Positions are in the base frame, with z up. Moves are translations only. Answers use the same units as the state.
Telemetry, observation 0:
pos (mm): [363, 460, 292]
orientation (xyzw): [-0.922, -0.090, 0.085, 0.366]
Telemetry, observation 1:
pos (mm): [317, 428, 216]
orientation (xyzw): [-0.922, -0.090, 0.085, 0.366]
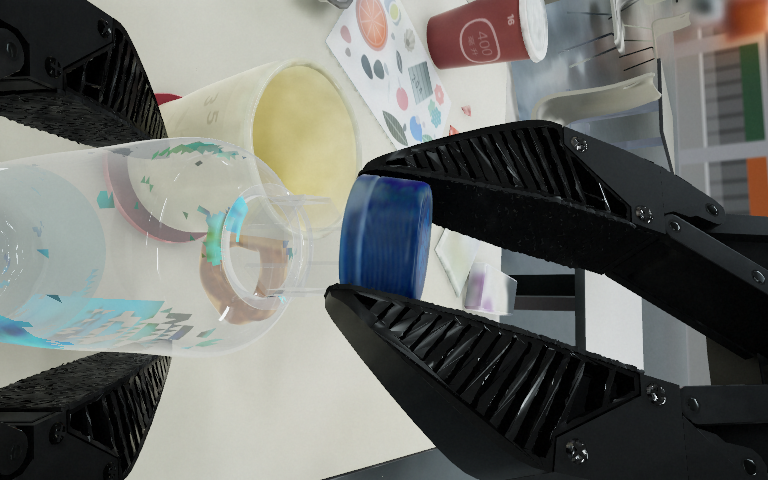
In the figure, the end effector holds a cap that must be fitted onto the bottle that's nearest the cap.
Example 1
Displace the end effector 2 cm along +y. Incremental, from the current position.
[0, 20, 0]
